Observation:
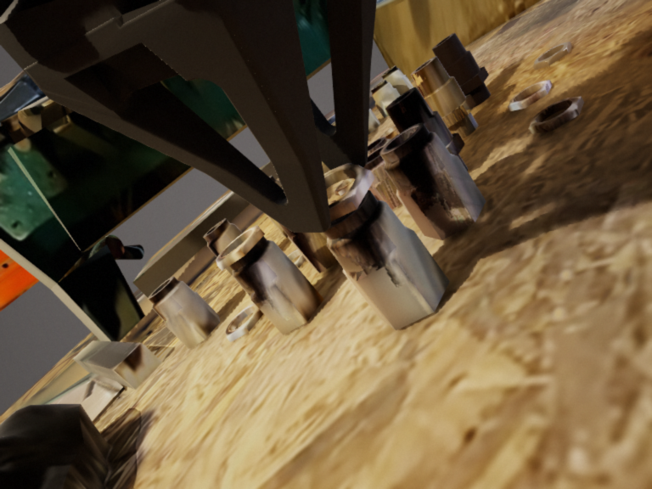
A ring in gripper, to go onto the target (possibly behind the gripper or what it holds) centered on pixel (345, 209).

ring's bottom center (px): (335, 197)
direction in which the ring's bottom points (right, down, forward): [0.51, 0.68, 0.52]
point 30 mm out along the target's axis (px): (290, 136)
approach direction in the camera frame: [0.59, 0.75, 0.29]
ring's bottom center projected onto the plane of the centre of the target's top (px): (345, 209)
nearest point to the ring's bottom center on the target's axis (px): (335, 197)
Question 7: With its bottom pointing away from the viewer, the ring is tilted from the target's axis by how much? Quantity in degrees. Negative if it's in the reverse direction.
14.4
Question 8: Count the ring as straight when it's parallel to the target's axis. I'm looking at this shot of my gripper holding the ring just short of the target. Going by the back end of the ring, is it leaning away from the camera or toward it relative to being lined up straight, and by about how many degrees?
Toward the camera, 14.4°
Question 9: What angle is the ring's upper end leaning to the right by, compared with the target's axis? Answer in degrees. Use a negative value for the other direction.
2.5
